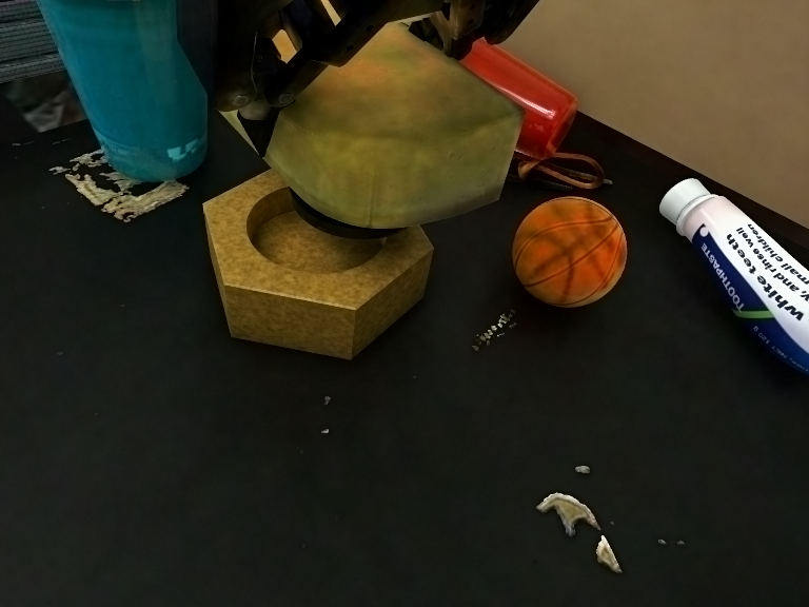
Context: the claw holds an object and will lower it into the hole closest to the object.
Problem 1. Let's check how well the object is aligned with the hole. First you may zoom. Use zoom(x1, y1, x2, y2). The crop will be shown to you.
zoom(150, 30, 500, 380)
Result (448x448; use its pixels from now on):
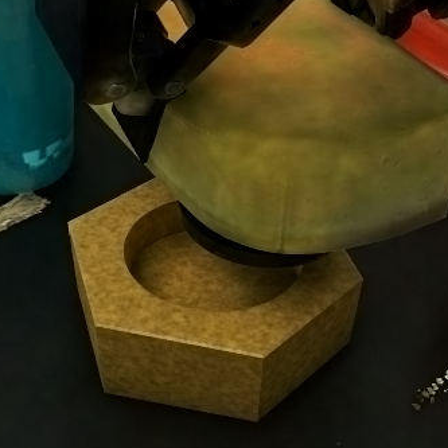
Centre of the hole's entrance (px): [215, 249]
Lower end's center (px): [265, 211]
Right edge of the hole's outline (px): [303, 255]
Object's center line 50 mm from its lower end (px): [273, 97]
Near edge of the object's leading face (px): [264, 268]
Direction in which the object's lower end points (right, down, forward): [-0.12, 0.67, 0.74]
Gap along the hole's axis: 13 mm
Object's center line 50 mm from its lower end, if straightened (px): [275, 95]
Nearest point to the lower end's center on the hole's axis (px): [215, 223]
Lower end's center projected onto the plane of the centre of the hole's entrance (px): [263, 236]
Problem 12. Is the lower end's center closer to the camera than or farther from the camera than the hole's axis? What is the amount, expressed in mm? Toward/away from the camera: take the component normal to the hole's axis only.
Farther, 10 mm
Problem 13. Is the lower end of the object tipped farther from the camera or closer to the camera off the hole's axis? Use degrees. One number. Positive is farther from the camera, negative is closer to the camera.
1
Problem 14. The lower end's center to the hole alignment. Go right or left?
Left
